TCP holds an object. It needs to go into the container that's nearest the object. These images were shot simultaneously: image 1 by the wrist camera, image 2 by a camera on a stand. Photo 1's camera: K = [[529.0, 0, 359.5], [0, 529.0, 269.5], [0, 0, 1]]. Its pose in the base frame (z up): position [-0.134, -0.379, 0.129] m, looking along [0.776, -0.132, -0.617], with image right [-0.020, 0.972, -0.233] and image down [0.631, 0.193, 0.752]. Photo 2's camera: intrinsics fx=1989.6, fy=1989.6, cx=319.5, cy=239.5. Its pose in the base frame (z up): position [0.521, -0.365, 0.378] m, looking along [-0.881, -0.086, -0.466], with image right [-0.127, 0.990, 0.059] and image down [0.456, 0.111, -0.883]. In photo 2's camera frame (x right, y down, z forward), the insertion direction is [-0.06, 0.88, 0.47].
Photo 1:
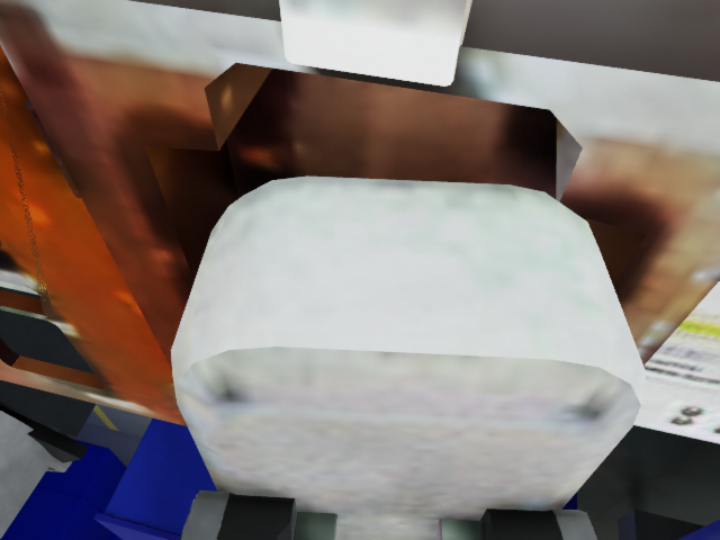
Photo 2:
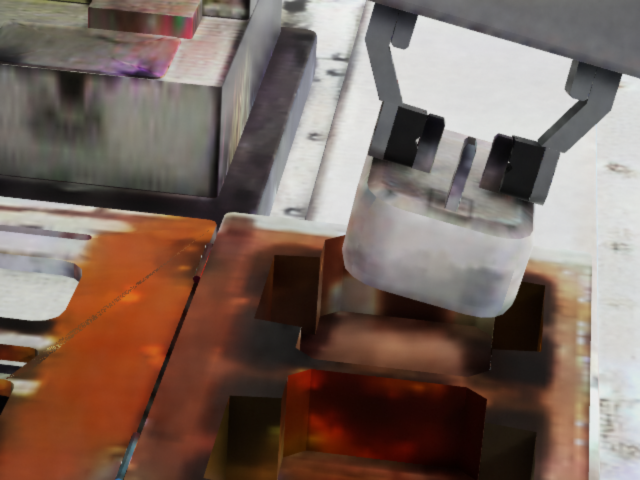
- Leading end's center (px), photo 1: (390, 338)
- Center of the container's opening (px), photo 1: (376, 265)
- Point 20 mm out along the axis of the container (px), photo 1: (353, 344)
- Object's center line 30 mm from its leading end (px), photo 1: (389, 501)
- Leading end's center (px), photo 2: (428, 256)
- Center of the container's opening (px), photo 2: (404, 301)
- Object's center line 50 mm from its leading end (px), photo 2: (472, 117)
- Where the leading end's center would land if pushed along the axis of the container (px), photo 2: (424, 302)
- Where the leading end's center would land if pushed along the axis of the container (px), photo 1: (406, 269)
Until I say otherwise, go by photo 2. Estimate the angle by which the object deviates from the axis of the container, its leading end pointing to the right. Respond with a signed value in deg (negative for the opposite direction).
-11
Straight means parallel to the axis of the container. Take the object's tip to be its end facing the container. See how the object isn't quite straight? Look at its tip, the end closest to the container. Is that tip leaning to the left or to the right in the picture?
Left
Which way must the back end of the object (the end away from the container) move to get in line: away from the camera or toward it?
Toward it
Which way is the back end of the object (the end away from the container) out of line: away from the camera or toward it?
Away from the camera
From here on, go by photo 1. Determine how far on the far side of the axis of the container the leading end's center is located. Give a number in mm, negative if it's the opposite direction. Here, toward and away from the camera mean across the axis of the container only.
-1.4
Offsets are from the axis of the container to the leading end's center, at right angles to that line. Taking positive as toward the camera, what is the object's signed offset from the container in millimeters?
+1.4 mm
